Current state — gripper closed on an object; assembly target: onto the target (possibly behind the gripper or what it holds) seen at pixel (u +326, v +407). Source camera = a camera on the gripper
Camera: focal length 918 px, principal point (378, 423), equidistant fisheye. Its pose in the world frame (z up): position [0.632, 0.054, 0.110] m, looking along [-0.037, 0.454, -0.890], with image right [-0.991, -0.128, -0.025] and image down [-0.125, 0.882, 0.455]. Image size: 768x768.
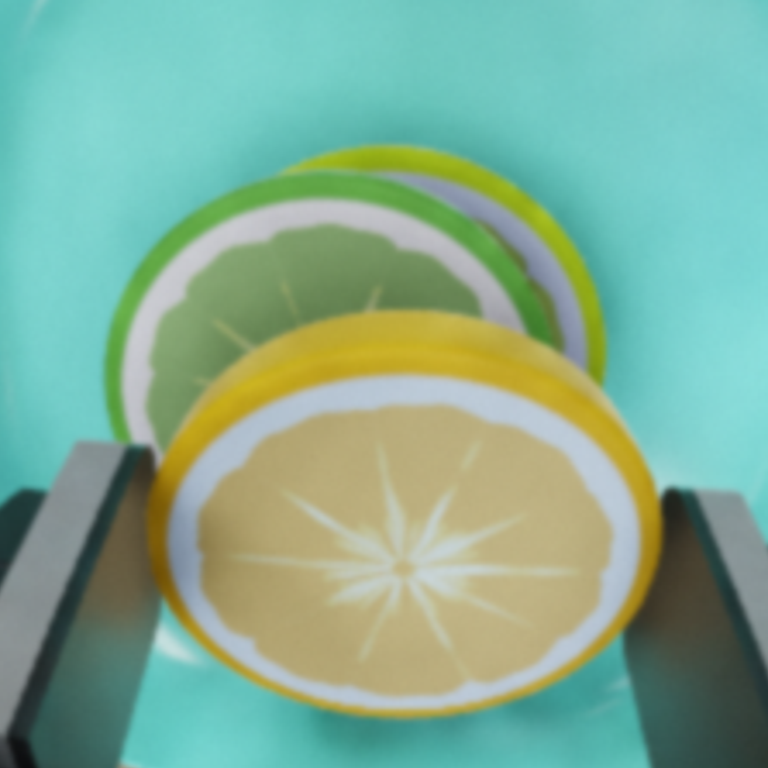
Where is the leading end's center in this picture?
(403, 512)
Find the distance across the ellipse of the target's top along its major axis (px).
460
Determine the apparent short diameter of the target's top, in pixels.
410
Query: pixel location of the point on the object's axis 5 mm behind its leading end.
(403, 547)
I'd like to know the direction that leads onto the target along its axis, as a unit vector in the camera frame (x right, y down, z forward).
[0.02, -0.45, 0.89]
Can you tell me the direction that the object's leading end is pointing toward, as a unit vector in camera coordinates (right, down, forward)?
[0.02, -0.60, 0.80]
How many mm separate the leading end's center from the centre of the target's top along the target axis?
9 mm
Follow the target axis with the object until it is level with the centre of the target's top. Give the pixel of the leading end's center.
(403, 468)
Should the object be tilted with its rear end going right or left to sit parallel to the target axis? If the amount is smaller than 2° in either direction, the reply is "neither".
neither
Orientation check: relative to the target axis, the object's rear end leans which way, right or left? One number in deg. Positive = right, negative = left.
1
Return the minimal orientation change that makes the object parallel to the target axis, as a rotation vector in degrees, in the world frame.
[10, 2, 0]
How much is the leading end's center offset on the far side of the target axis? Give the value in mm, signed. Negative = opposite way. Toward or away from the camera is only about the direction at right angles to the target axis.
7
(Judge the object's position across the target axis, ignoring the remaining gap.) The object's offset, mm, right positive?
9 mm
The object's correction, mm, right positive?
-9 mm
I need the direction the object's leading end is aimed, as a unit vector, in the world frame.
[0.03, -0.17, -0.98]
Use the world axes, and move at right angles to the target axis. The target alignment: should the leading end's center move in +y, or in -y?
-y
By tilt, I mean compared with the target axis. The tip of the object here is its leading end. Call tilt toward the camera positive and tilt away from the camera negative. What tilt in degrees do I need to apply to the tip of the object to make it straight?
-10°
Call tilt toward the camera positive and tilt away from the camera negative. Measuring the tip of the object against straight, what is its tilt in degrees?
+10°
